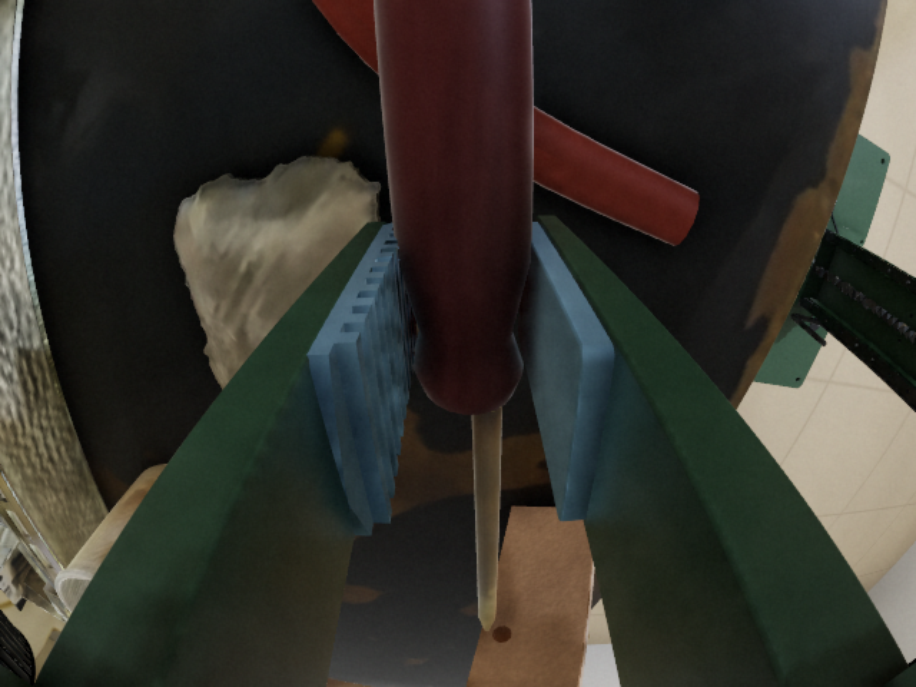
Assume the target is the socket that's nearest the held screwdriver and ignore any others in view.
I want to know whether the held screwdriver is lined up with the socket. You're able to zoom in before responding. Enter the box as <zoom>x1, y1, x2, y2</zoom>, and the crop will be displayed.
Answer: <zoom>420, 520, 570, 670</zoom>
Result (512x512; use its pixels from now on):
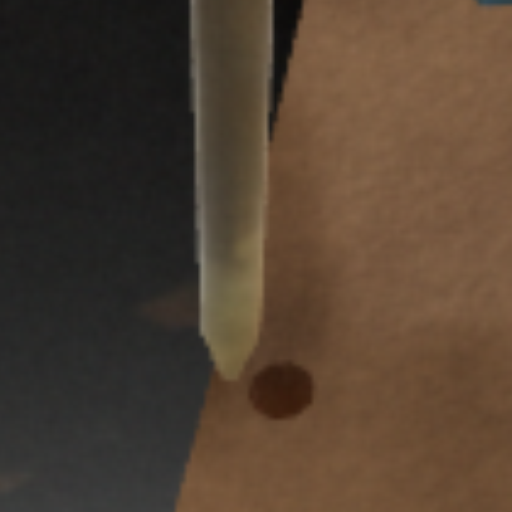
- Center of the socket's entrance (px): (281, 390)
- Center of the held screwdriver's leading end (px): (230, 372)
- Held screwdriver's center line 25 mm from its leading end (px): (228, 278)
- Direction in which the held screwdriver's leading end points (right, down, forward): [0.05, 0.84, 0.54]
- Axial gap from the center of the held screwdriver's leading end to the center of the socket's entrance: 5.4 mm
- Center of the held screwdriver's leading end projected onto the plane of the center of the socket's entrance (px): (237, 392)
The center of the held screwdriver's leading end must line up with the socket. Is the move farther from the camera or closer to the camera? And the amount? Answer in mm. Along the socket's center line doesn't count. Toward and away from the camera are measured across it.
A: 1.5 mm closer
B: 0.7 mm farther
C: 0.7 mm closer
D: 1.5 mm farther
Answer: A
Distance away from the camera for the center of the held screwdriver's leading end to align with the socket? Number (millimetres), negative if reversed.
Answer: -1.5
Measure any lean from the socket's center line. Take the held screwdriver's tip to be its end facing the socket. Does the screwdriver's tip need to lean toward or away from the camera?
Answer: It needs to lean toward the camera.
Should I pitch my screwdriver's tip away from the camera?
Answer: No.
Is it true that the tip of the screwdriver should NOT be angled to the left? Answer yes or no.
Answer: yes
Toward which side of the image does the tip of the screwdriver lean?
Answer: Left
